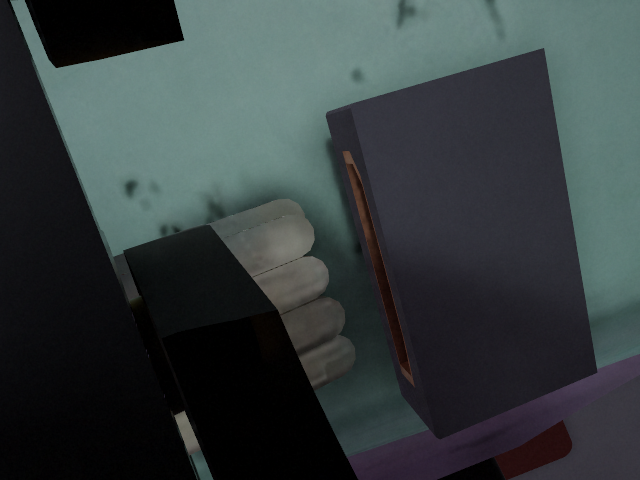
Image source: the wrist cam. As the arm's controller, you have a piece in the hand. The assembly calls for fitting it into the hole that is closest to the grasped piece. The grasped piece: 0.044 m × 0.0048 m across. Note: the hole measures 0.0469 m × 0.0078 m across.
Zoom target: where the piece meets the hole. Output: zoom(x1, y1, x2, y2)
zoom(110, 100, 460, 450)
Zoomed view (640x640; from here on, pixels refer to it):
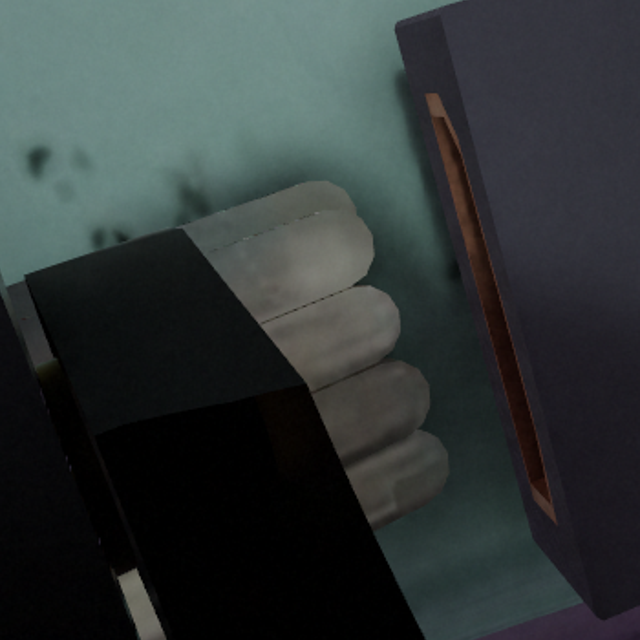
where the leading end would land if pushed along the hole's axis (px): (460, 311)
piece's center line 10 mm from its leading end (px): (334, 360)
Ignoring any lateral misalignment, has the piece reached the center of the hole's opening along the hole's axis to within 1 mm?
no
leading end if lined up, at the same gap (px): (429, 339)
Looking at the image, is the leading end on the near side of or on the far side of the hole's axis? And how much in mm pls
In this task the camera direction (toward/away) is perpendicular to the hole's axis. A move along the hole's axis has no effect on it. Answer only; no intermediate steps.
far side, 15 mm
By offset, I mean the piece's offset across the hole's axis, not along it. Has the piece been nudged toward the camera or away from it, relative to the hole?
Away from it
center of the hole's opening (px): (494, 316)
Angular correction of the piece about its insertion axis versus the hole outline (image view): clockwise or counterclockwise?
clockwise
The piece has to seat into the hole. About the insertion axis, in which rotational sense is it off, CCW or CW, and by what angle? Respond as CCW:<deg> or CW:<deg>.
CCW:7.0
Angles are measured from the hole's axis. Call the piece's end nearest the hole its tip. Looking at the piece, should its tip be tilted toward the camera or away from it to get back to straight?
toward
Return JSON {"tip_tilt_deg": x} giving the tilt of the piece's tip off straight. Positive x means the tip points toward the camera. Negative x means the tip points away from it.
{"tip_tilt_deg": -11.1}
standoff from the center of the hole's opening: 8 mm
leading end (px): (403, 331)
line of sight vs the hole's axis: 75.1 degrees
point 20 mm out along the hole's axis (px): (329, 375)
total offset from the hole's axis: 16 mm
